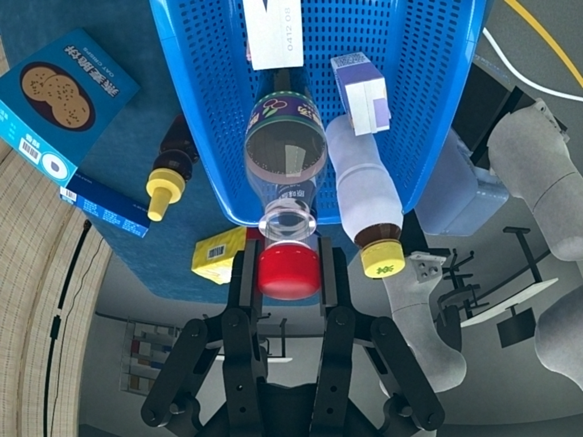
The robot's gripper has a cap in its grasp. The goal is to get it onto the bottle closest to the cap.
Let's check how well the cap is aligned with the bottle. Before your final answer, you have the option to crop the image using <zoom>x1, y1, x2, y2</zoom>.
<zoom>230, 210, 340, 320</zoom>
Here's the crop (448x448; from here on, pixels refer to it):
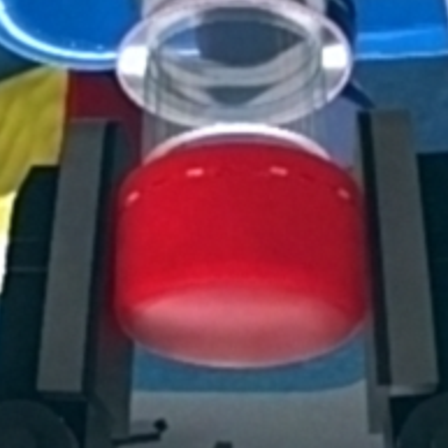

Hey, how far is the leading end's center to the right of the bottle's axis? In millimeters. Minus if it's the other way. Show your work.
Leading end at [240, 204], bottle at [236, 173]
Gap along the axis ≈ 6.1 mm
Pushed straight on, it lands at [239, 162]
Its miss has a component of 2.4 px to the right
Scale that way ≈ 7.69 px/mm
Offset = 2.4 / 7.69 = 0.3 mm
Answer: +0.3

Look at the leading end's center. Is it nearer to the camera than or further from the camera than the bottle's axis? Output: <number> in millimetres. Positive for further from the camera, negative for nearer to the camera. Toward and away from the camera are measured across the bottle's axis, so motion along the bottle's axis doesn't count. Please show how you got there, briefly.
Leading end at [240, 204], bottle at [236, 173]
Gap along the axis ≈ 6.1 mm
Pushed straight on, it lands at [239, 162]
Its miss has a component of 11.2 px nearer to the camera
Scale that way ≈ 3.69 px/mm
Offset = 11.2 / 3.69 = 3.0 mm
Answer: -3.0

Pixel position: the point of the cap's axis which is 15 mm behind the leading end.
[240, 314]

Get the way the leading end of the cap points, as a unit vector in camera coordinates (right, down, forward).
[-0.01, -0.79, 0.62]
